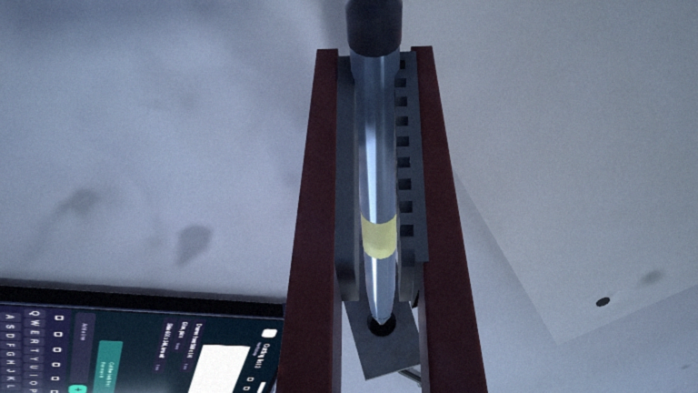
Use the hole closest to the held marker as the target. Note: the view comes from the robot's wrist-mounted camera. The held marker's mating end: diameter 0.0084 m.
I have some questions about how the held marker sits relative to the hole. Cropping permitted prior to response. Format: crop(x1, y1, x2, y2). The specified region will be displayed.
crop(330, 270, 430, 370)
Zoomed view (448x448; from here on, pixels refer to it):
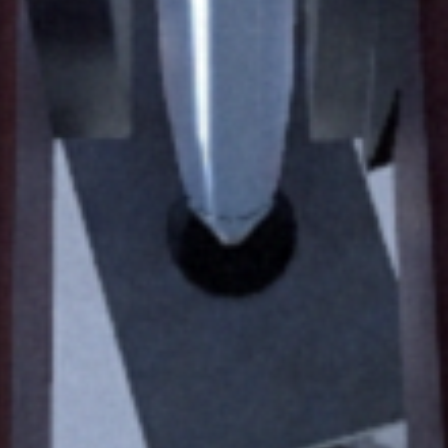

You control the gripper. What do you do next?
Tilt the held marker's rear end 19.6° toward the bottom of the picture, pivoting on its leading end. Then push it straight in.
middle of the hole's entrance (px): (231, 230)

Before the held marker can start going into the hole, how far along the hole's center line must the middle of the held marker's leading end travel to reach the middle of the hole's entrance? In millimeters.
Can't tell exactly when looking along the axis: probably 0 to 8 mm. A look from the side would settle it.
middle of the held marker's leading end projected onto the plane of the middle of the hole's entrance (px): (232, 232)
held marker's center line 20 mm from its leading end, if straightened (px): (227, 214)
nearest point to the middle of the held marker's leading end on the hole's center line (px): (231, 229)
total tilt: 19.6°
